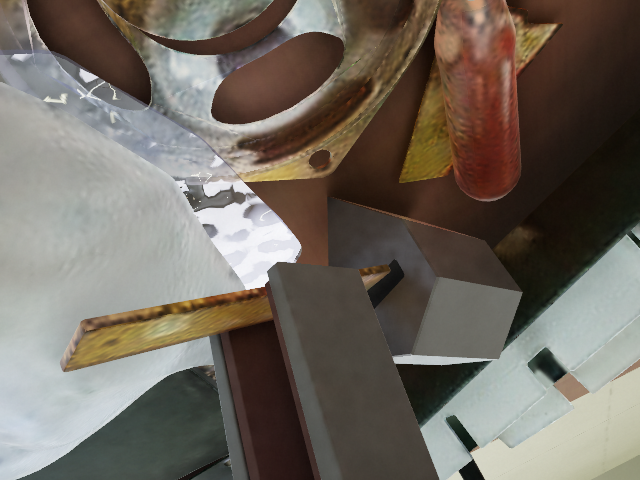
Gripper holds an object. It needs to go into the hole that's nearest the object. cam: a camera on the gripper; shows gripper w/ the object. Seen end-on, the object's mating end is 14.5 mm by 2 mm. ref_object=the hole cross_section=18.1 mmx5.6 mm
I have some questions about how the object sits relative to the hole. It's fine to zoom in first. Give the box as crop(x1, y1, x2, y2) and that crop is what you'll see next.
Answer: crop(120, 130, 410, 420)
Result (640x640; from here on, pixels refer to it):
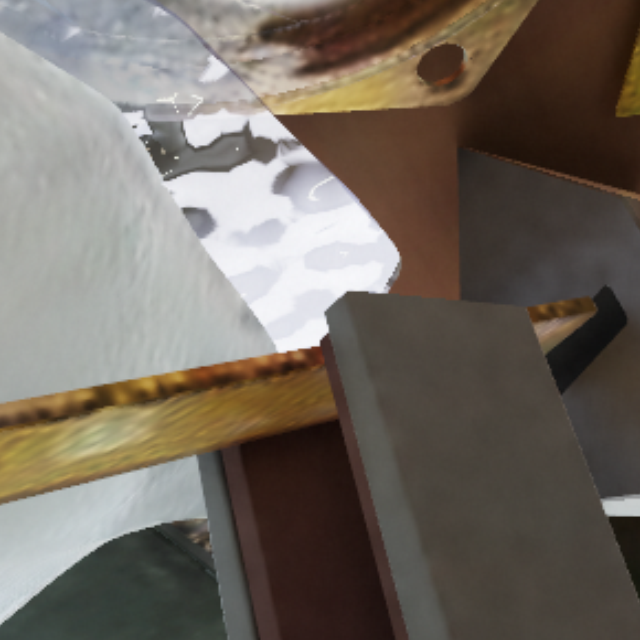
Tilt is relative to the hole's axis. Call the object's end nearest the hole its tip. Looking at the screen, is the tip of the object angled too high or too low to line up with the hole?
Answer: Too high
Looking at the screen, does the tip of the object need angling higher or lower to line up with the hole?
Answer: Lower
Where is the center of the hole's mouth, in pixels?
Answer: (568, 356)
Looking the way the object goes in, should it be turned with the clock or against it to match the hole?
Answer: Against it
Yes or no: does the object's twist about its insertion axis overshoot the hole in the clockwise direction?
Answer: Yes
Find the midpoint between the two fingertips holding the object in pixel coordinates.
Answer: (360, 381)
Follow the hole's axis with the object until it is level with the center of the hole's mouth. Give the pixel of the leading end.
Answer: (568, 336)
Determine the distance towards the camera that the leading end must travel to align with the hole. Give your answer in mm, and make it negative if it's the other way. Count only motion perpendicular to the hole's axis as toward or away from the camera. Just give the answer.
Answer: 0.5
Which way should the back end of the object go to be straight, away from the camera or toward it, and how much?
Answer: Away from the camera, 8.8 degrees.
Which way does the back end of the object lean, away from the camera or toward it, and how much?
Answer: Toward the camera, 8.8 degrees.
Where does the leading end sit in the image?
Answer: (557, 334)
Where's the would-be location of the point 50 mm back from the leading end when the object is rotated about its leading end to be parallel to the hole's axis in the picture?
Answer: (135, 267)
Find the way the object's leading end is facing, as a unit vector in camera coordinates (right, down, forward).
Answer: [0.68, -0.09, 0.72]
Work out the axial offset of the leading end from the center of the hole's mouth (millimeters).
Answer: 1.6 mm
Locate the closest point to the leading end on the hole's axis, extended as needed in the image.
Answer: (558, 354)
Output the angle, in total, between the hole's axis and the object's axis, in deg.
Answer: 16.1 degrees
